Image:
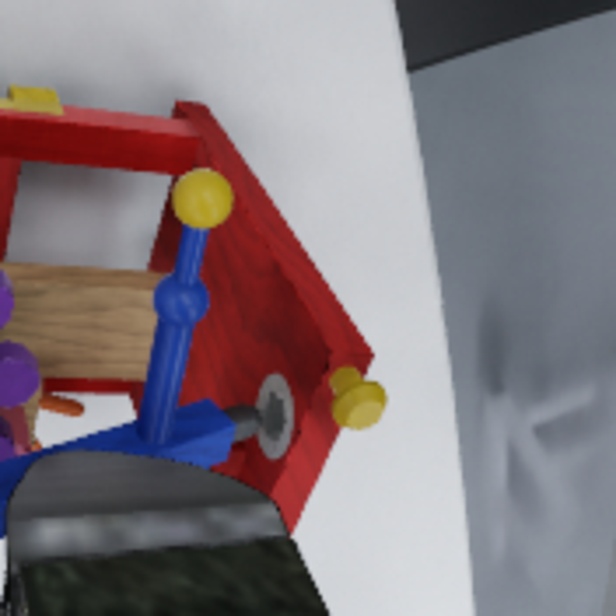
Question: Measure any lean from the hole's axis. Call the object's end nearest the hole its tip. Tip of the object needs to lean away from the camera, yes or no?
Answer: No
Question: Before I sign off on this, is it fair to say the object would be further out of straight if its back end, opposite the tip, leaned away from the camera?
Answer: No
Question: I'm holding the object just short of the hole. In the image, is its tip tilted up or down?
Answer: Up
